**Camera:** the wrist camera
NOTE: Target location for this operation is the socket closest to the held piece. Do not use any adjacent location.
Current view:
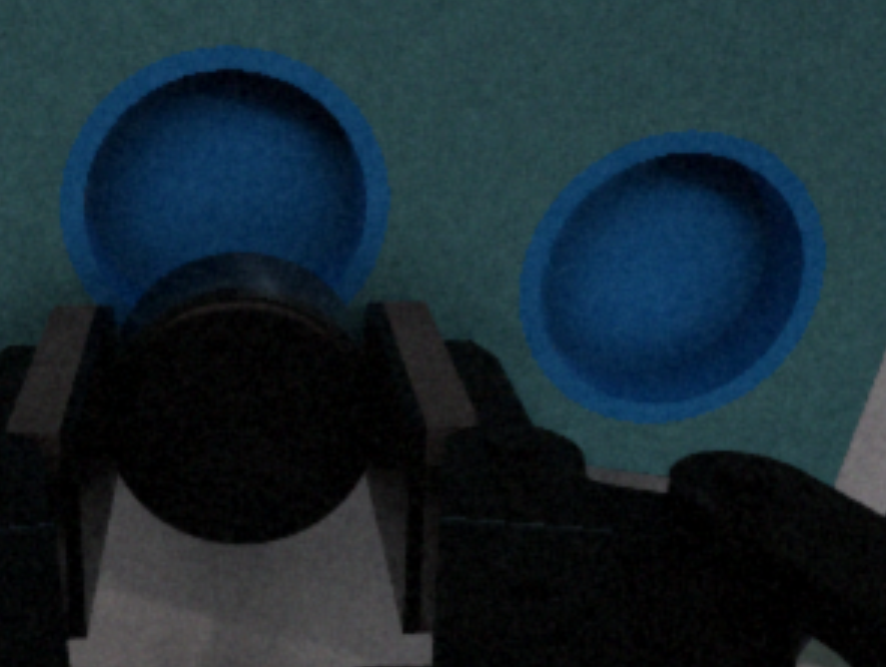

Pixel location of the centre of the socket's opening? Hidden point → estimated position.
[226, 209]

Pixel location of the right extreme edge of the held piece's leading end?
[364, 350]

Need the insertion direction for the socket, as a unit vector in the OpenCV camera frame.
[-0.09, -0.34, 0.94]

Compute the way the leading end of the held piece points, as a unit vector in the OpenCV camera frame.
[-0.03, -0.25, 0.97]

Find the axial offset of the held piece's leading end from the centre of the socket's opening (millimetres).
4.0 mm

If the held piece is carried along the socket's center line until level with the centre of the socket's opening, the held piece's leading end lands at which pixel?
[237, 359]

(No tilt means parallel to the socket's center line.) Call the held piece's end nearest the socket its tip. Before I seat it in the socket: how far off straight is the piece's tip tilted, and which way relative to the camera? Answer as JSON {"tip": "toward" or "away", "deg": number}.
{"tip": "away", "deg": 6}

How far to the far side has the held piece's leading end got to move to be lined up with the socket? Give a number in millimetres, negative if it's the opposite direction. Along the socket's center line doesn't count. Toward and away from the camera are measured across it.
-19.5

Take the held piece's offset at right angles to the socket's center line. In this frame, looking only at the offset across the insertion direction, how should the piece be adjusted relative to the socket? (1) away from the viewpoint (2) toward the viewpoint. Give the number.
2
